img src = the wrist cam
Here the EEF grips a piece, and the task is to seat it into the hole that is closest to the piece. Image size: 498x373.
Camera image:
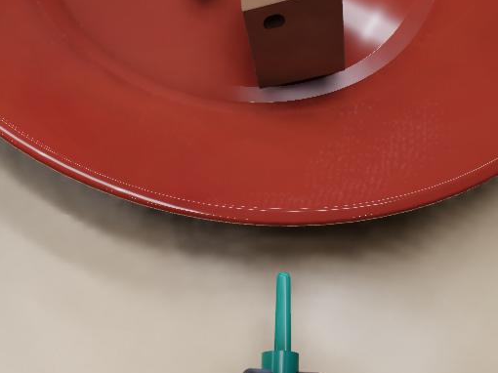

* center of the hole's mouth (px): (274, 21)
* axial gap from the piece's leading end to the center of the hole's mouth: 83.9 mm
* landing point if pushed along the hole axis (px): (261, 24)
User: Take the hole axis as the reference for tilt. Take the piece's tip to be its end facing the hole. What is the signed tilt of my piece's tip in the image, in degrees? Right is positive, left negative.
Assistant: 6°
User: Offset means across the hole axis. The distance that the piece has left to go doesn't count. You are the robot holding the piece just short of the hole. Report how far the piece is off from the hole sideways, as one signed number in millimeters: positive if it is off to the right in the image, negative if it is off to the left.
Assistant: -3.7 mm
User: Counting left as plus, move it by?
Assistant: -3.7 mm
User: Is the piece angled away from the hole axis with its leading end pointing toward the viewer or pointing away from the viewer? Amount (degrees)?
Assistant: toward, 7°
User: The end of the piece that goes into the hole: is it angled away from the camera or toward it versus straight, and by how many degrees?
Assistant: Toward the camera, 7°
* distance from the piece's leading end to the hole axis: 3.7 mm
